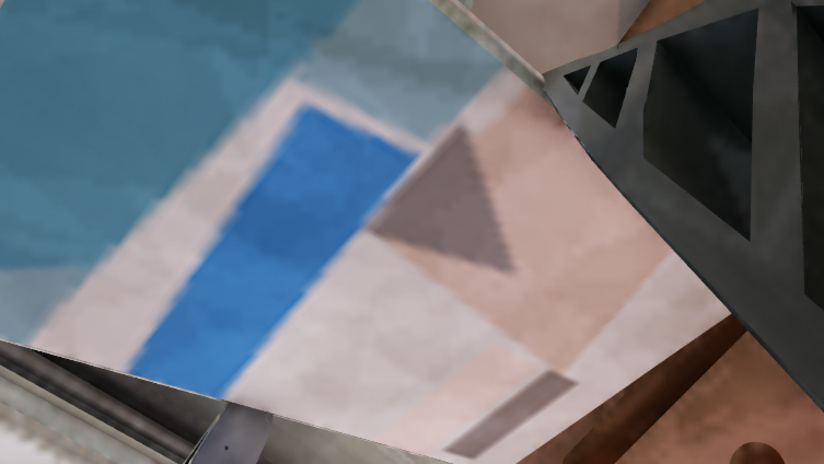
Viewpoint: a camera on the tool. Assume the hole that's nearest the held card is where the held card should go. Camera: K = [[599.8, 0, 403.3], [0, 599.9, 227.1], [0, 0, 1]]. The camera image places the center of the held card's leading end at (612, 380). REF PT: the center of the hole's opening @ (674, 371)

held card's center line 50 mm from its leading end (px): (421, 286)
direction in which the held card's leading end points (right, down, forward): [0.73, 0.41, 0.54]
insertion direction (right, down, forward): [0.83, 0.39, 0.41]
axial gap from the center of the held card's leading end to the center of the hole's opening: 14 mm
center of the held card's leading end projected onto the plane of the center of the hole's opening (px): (661, 400)
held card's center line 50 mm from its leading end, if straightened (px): (391, 287)

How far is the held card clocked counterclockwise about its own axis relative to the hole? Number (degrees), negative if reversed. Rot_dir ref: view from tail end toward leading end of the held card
-7.9

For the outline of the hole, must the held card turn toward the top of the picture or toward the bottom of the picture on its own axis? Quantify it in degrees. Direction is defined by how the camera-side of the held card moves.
up, 7.9°

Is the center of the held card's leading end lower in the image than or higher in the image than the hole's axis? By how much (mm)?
lower, 6 mm

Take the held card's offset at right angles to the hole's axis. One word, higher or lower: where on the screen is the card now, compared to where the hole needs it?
lower

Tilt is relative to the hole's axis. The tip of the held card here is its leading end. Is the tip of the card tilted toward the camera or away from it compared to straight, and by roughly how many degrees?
Away from the camera, 9.1°

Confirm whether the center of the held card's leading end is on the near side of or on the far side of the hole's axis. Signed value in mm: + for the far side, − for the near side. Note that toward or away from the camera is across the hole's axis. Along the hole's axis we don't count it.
0
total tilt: 9.4°
